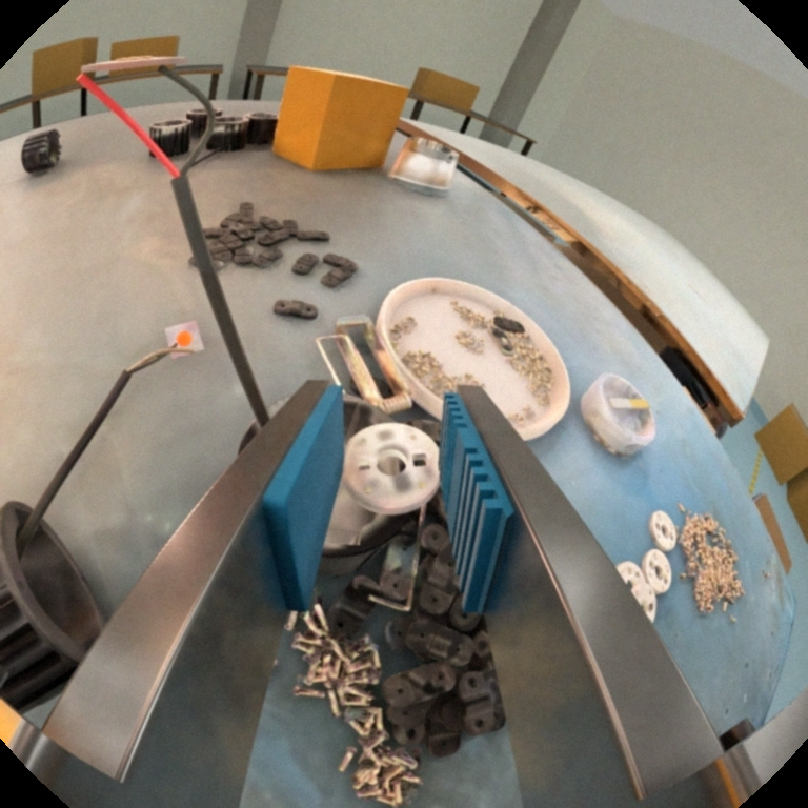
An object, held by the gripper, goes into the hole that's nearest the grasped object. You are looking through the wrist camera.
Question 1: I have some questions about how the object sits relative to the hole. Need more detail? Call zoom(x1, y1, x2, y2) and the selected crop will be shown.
zoom(130, 300, 560, 730)
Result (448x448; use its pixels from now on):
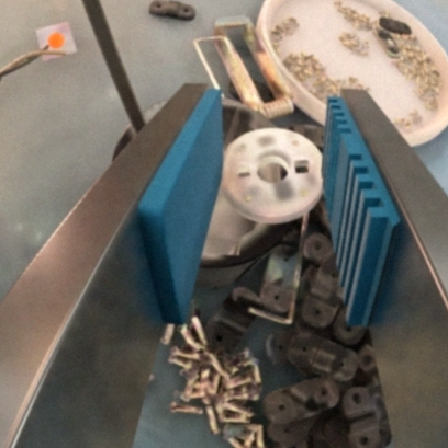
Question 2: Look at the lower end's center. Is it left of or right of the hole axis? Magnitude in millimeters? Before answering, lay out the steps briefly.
Lower end at (272, 175), hole at (209, 170)
Gap along the axis ≈ 8.2 mm
Pushed straight in, it lands at (263, 189)
Its miss has a component of 56.8 px right
Scale that way ≈ 3.9 px/mm
Offset = 56.8 / 3.9 = 14.6 mm
Answer: Right, 14.6 mm
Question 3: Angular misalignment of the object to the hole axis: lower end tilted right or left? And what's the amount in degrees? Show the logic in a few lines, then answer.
Lower end at (272, 175)
10 mm back along its center line: (272, 151)
If it were straight, that would be at (284, 155)
The difference has a component of 12.5 px left
At about 4.55 px/mm, that's 12.5 / 4.55 = 2.7 mm
Its top leans asin(2.7 / 10) = 16° that way, so its lower end points right
Answer: Right, 16 degrees
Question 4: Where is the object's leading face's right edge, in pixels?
(323, 189)
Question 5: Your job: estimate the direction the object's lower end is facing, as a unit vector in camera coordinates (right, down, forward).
[-0.04, 0.68, 0.74]
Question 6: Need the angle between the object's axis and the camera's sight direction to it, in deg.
32 degrees
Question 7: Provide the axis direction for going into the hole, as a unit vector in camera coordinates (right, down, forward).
[-0.30, 0.59, 0.75]
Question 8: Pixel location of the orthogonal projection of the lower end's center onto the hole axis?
(214, 155)
